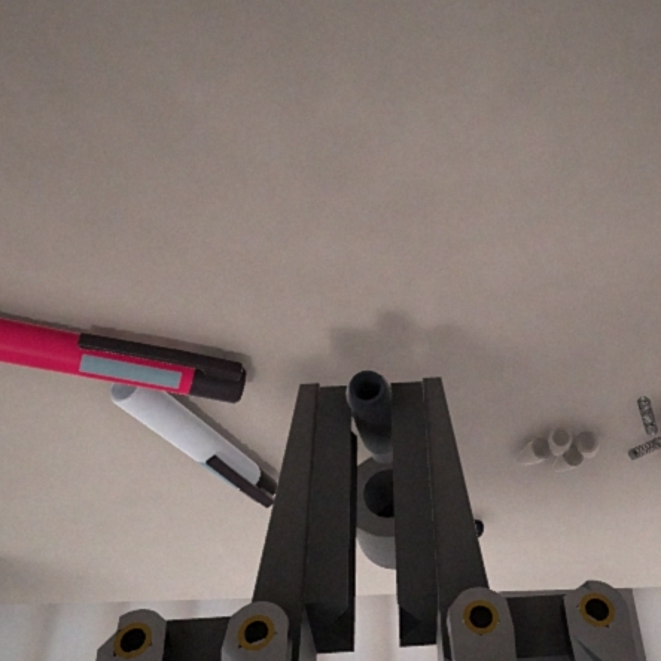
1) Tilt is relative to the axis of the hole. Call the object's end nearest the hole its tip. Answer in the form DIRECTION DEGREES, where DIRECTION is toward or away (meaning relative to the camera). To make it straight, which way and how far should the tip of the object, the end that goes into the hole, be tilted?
toward 9.3
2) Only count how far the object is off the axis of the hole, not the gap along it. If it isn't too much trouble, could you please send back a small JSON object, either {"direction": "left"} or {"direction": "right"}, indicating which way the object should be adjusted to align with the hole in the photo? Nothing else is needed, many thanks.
{"direction": "left"}
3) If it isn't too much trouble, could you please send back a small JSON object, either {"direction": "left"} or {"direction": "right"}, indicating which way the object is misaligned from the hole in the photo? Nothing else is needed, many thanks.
{"direction": "right"}
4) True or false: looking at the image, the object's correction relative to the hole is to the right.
False
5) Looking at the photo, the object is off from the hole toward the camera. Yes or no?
No
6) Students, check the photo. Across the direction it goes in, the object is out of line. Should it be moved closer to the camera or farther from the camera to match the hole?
Closer
